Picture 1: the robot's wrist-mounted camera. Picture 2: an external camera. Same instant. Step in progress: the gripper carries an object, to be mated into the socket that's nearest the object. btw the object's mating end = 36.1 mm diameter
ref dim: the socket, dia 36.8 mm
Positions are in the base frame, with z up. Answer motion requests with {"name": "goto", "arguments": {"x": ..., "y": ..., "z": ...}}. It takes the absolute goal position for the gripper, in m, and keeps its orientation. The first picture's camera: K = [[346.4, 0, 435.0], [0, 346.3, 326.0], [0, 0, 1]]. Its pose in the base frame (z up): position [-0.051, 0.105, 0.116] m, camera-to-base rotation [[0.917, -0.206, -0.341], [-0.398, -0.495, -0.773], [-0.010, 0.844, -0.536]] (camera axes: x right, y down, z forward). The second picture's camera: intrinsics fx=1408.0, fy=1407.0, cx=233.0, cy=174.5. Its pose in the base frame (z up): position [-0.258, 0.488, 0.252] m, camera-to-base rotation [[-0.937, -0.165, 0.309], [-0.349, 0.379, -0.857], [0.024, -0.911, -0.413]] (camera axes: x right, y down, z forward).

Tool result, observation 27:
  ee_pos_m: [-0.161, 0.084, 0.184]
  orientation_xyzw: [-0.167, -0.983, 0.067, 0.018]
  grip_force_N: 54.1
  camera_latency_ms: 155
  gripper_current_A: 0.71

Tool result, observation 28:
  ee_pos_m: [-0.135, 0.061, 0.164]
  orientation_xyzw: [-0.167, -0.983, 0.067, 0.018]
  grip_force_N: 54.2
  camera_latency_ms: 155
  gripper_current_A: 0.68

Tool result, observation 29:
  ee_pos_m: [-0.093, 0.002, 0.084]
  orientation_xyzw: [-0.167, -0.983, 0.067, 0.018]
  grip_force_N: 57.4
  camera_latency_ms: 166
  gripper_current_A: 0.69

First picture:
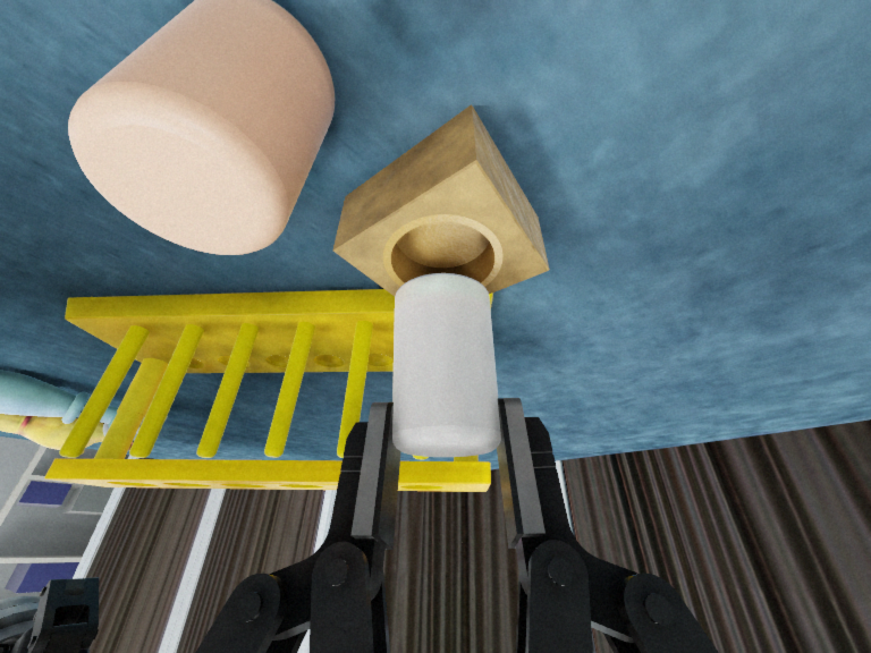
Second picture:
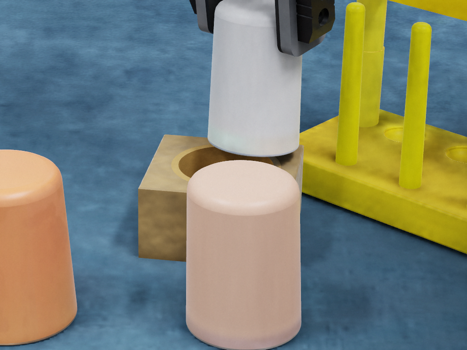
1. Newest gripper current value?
0.69 A

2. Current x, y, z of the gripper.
[-0.093, 0.002, 0.084]

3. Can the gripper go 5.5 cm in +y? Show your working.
Now at [-0.093, 0.002, 0.084]
Move by [0.000, 0.055, 0.000]
x: -0.093 + 0.000 = -0.093
y: 0.002 + 0.055 = 0.057
z: 0.084 + 0.000 = 0.084
Final answer: {"name": "goto", "arguments": {"x": -0.093, "y": 0.057, "z": 0.084}}

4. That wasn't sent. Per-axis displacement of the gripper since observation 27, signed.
[0.068, -0.082, -0.100]
